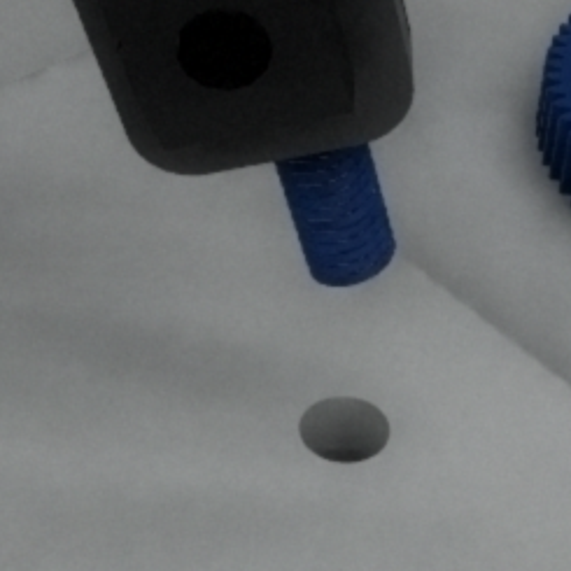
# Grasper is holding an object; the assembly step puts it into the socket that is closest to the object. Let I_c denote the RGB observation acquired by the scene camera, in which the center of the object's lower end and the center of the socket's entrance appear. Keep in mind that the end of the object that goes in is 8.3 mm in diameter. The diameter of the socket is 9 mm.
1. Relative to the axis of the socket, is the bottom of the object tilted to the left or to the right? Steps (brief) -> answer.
Bottom at (351, 257)
10 mm back along its center line: (325, 171)
If it were straight, that would be at (356, 170)
The difference has a component of 31.4 px to the left
At about 11.59 px/mm, that's 31.4 / 11.59 = 2.7 mm
Its top leans asin(2.7 / 10) = 16° that way, so its bottom points to the right
Final answer: Right
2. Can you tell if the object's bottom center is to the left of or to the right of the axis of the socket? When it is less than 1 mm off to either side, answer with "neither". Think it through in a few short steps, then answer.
Bottom at (351, 257), socket at (344, 427)
Gap along the axis ≈ 23.1 mm
Pushed straight in, it lands at (342, 427)
Its miss has a component of 1.9 px to the left
Scale that way ≈ 9.91 px/mm
Offset = 1.9 / 9.91 = 0.2 mm
Final answer: neither
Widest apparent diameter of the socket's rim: 89 px
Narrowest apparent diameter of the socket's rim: 65 px
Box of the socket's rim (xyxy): [300, 395, 389, 461]
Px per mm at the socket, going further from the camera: 7.3
